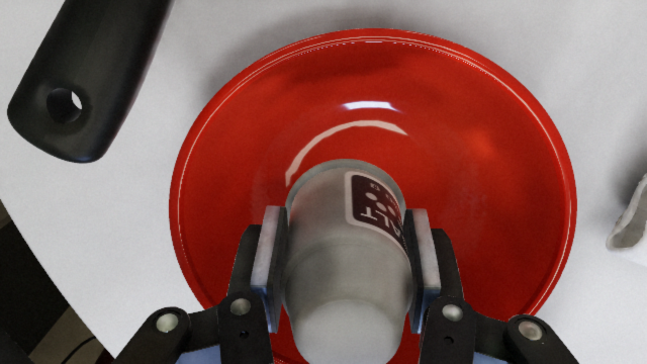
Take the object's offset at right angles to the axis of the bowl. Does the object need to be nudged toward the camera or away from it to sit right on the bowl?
Away from it
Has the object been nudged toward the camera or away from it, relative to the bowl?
Toward it
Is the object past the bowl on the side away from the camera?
No
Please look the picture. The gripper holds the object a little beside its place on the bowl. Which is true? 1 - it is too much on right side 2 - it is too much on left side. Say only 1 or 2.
2
